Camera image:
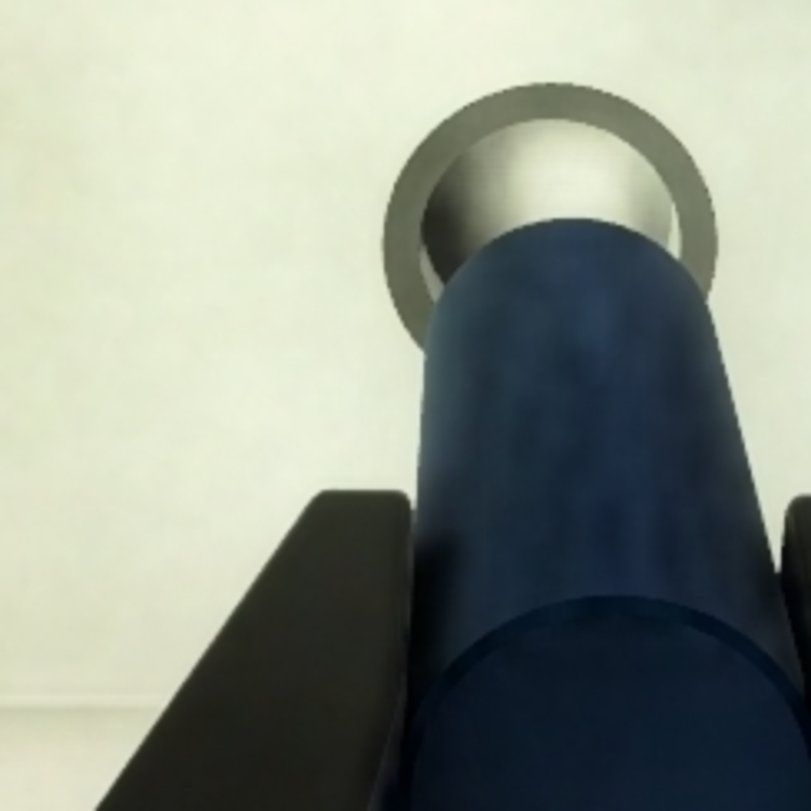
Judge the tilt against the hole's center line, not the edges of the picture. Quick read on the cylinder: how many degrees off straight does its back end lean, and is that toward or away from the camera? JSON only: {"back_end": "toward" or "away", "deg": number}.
{"back_end": "away", "deg": 2}
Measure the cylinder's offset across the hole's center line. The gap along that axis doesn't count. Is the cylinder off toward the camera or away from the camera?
toward the camera
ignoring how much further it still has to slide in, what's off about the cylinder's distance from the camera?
it's too close
